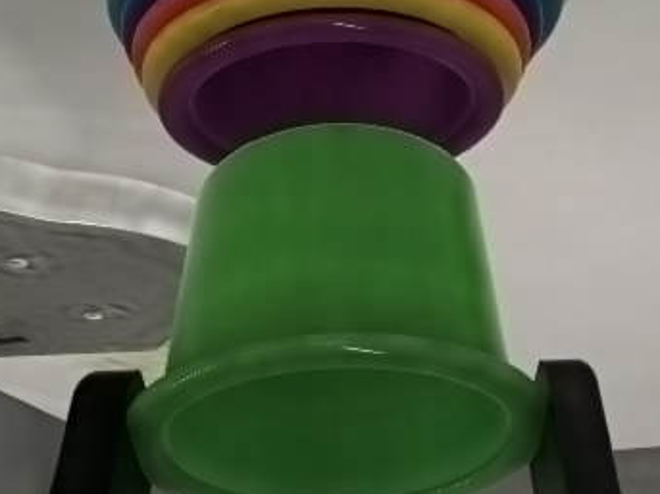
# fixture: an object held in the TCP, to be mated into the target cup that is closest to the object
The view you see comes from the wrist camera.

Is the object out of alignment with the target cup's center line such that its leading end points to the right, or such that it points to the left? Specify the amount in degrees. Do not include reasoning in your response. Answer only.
Right, 0.5 degrees

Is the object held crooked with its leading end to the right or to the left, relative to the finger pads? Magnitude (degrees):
0.0 degrees

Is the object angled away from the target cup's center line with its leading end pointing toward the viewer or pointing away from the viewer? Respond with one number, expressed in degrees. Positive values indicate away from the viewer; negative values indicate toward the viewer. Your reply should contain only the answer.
+10.9

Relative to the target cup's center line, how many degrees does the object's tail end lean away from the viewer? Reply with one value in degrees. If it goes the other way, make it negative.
-10.9

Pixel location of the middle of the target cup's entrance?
(333, 119)

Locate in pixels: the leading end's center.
(337, 198)

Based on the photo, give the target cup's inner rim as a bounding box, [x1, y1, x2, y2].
[186, 45, 477, 179]

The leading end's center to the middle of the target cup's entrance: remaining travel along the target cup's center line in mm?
13.9 mm

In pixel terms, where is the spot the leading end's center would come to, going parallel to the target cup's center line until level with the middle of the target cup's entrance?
(336, 119)
